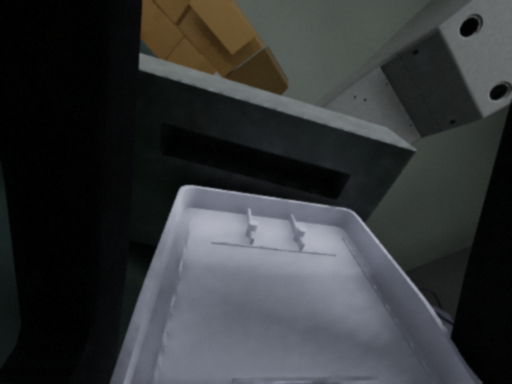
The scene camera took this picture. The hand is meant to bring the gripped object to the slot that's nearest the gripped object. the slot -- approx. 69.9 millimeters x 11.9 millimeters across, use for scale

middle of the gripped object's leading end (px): [270, 207]
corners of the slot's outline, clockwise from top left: [161, 122], [351, 174], [336, 200], [159, 153]
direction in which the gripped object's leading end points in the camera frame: [-0.10, -0.50, 0.86]
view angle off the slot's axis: 27 degrees
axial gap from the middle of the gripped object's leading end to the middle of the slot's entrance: 5.0 mm
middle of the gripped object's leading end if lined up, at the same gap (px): [255, 170]
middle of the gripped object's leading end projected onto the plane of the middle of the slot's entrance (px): [270, 199]

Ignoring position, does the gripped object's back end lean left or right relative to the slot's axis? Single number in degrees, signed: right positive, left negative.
9

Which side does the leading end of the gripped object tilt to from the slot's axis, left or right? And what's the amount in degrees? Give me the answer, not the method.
left, 9 degrees

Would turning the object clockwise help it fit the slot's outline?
Yes.

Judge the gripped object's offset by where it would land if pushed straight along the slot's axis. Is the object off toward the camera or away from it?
away

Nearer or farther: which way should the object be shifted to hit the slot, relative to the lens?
Nearer

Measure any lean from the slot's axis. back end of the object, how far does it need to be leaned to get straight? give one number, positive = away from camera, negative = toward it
+3°

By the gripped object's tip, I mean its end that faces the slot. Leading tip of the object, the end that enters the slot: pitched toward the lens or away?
Away
